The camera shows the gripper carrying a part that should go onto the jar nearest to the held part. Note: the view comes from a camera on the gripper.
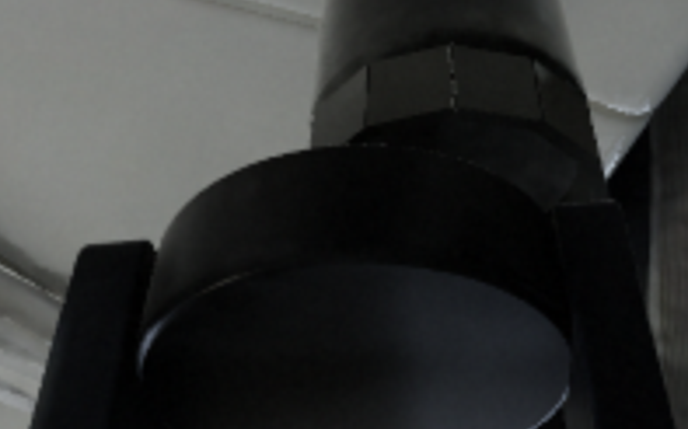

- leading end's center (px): [364, 277]
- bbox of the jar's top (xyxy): [296, 107, 612, 313]
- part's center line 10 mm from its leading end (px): [362, 360]
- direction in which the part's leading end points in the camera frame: [-0.06, -0.65, 0.76]
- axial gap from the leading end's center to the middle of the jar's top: 10 mm
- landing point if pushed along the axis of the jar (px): [366, 210]
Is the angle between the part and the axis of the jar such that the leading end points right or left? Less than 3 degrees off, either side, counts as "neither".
neither
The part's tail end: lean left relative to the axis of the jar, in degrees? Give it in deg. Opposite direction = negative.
-1
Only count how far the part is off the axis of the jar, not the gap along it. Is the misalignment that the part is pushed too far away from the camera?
No
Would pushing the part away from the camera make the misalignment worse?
No
